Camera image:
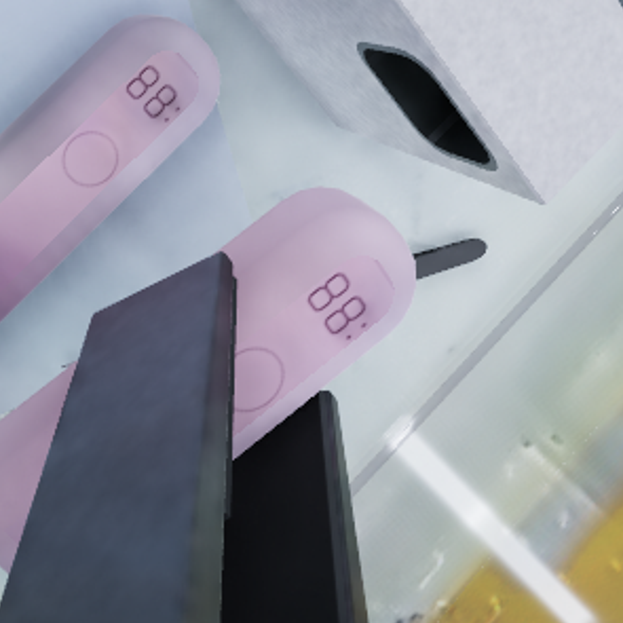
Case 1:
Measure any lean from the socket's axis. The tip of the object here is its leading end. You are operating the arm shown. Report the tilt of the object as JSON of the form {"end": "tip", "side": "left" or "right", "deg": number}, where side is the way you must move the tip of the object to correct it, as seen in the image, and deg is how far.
{"end": "tip", "side": "left", "deg": 7}

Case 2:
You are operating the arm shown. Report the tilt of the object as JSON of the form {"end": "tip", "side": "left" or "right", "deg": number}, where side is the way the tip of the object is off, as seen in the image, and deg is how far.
{"end": "tip", "side": "right", "deg": 7}

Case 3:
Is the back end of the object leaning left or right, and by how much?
Left, 7°

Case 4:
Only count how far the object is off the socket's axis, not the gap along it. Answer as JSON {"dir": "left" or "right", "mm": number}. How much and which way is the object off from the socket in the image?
{"dir": "right", "mm": 11}
